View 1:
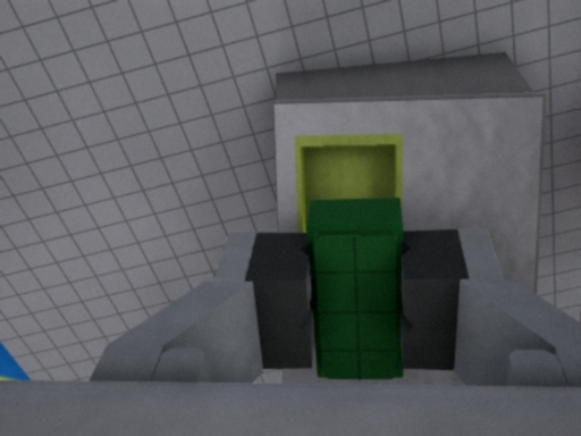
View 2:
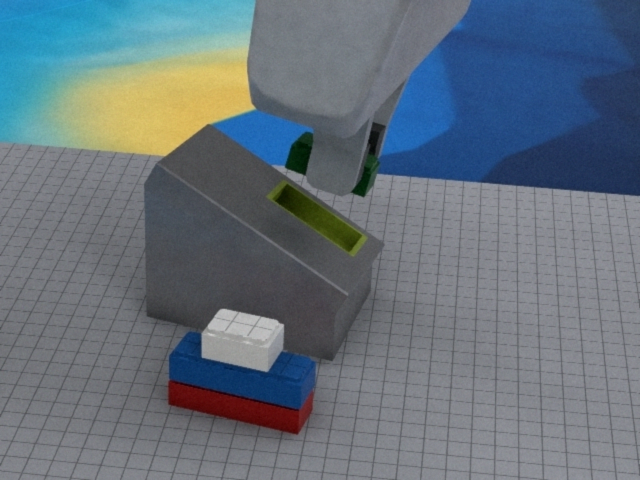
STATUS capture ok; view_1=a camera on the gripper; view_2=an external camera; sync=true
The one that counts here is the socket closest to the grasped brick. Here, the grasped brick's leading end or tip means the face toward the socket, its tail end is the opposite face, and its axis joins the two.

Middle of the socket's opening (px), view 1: (349, 230)
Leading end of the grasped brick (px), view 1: (357, 276)
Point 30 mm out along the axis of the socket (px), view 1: (347, 272)
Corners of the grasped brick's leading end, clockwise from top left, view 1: (309, 199), (400, 197), (401, 345), (319, 345)
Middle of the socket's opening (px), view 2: (317, 217)
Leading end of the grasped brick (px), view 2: (329, 176)
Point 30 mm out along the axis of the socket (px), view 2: (357, 156)
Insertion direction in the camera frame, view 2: [-0.49, 0.75, 0.44]
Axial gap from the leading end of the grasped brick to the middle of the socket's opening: 17.5 mm
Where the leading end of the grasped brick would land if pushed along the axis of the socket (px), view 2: (306, 212)
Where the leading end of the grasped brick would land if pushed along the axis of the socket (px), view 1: (357, 251)

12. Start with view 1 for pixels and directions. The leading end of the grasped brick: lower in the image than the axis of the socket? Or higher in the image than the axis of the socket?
Lower

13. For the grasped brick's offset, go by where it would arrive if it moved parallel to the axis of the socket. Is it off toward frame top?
No

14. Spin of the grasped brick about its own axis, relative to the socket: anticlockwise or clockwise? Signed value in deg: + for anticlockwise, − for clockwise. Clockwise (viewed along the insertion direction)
1.1

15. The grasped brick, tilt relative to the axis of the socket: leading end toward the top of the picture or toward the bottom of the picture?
Up

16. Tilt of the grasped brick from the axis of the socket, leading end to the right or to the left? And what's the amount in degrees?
0.1° right

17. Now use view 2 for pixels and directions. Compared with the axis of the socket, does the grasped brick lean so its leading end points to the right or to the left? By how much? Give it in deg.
14.5° right
